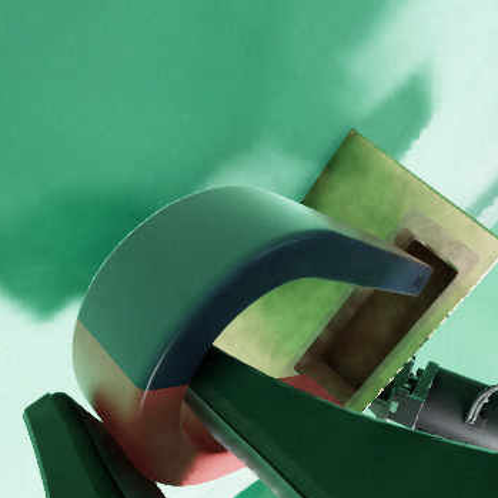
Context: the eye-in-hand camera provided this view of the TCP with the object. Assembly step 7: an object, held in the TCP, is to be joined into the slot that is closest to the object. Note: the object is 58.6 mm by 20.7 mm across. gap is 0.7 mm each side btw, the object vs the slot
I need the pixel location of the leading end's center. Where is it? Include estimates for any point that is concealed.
[357, 338]
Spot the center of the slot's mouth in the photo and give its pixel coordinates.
[370, 323]
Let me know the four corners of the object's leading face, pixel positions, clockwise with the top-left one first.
[379, 236], [436, 269], [337, 432], [294, 393]
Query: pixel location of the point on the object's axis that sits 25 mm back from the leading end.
[312, 340]
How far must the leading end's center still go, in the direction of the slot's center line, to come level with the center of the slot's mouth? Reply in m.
Can't tell exactly when looking along the axis: roughly 0.0020 to 0.0170 m. A side view would settle it.
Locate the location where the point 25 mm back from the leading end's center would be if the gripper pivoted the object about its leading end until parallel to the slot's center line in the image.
[333, 347]
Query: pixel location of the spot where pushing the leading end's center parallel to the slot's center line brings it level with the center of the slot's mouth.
[364, 335]
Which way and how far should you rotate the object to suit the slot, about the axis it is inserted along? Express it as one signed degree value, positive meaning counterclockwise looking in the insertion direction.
-8.4°
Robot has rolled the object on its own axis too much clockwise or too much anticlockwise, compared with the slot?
anticlockwise
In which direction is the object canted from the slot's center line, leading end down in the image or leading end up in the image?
Down
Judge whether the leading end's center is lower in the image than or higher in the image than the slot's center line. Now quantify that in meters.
0.0042 m lower
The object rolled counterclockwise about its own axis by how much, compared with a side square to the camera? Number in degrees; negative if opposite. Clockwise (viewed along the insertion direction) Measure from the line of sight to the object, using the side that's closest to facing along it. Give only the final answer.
-35.5
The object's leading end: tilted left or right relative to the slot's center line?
Right
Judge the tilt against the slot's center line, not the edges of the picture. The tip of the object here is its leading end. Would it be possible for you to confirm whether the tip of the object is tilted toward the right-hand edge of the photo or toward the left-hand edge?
It is tilted toward the right-hand edge.
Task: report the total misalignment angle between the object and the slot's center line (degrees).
14.2
